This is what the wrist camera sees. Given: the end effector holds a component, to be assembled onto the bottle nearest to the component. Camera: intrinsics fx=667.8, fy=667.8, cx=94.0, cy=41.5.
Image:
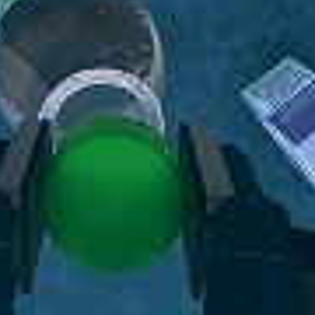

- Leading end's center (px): (113, 181)
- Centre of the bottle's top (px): (110, 157)
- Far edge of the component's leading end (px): (134, 245)
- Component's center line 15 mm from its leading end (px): (112, 201)
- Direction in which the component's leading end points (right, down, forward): [0.04, -0.06, 1.00]
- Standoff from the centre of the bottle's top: 7.0 mm
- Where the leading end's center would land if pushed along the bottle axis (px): (109, 168)
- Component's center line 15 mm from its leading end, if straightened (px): (125, 214)
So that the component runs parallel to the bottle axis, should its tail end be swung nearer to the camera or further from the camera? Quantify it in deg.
Further, 14°
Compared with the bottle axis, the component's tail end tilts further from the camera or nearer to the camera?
Nearer
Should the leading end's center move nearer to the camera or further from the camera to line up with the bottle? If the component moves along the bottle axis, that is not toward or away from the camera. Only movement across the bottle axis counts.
Nearer
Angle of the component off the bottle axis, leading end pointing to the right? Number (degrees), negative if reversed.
6
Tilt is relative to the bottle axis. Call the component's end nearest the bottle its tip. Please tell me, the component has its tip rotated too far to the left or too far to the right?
Too far to the right.
